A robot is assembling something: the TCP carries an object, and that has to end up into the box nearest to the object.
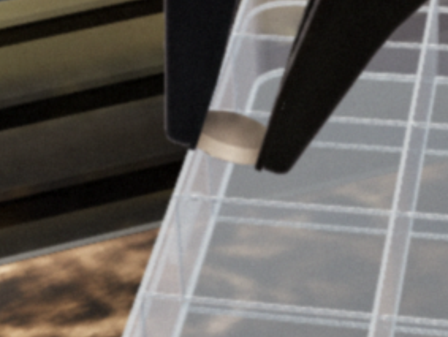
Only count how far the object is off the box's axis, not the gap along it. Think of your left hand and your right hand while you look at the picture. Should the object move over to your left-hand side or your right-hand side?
It should move over to the right-hand side.
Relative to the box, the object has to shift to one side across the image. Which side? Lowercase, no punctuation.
right
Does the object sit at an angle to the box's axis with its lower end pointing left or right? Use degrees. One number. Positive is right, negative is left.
-16
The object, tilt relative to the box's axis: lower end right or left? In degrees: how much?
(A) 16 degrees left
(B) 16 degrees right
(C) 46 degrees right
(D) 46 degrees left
A
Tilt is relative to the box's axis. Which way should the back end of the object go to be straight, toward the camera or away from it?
Toward the camera, by 7°.
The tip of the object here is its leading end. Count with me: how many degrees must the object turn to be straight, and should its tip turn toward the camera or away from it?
7 degrees, away from the camera.
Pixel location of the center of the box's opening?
(294,159)
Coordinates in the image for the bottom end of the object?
(227,151)
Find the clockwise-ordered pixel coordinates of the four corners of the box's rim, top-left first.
(207,112), (407,125), (391,210), (178,194)
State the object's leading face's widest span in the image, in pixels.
83
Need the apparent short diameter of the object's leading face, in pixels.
32
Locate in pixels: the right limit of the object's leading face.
(267,161)
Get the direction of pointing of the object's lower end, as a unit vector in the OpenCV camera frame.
[-0.20, 0.91, 0.37]
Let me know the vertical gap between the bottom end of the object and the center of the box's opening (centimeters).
0.22
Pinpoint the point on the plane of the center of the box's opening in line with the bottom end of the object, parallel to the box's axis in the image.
(227,164)
